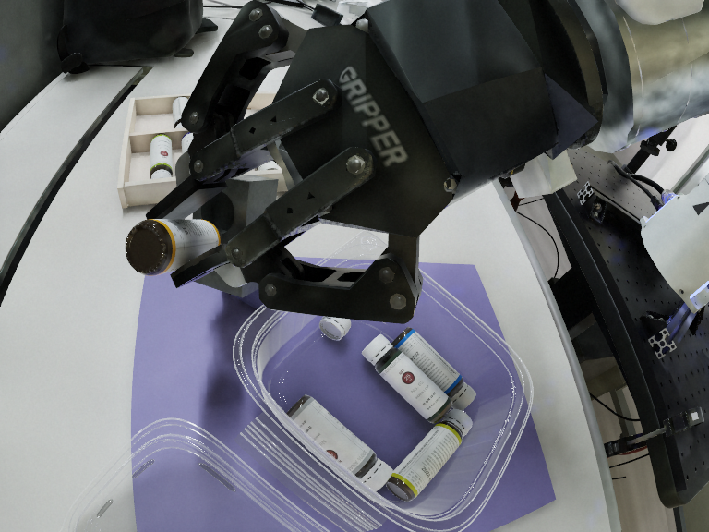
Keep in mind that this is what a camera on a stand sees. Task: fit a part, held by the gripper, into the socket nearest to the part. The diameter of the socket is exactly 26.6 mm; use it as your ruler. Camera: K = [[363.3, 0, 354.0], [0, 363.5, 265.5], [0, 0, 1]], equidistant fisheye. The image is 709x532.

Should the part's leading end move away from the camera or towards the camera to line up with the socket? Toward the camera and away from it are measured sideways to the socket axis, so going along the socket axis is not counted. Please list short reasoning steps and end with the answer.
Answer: Leading end at (208, 240), socket at (217, 212)
Gap along the axis ≈ 11.2 mm
Pushed straight in, it lands at (219, 236)
Its miss has a component of 2.7 px away from the camera
Scale that way ≈ 1.24 px/mm
Offset = 2.7 / 1.24 = 2.2 mm
Answer: towards

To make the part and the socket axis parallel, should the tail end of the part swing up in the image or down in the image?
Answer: down

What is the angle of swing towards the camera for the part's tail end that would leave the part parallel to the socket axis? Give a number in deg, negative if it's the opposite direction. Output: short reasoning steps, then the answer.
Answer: Leading end at (208, 240)
50 mm back along its center line: (166, 245)
If it were straight, that would be at (145, 259)
The difference has a component of 20.4 px towards the camera
At about 1.29 px/mm, that's 20.4 / 1.29 = 15.8 mm
Its tail end leans asin(15.8 / 50) = 18° that way, so its leading end points away from the camera
Answer: -18
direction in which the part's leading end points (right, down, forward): [0.01, -0.11, 0.99]
